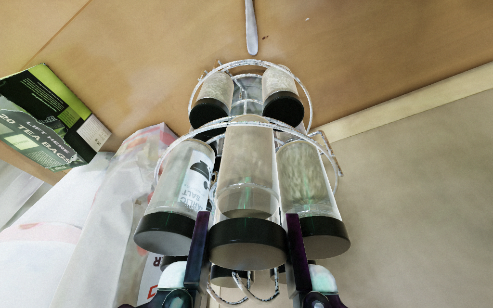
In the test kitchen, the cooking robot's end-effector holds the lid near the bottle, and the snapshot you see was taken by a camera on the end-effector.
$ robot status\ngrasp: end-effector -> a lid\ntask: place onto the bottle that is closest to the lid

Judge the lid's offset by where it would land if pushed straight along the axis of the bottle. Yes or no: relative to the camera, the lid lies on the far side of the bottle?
Yes
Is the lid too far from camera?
Yes
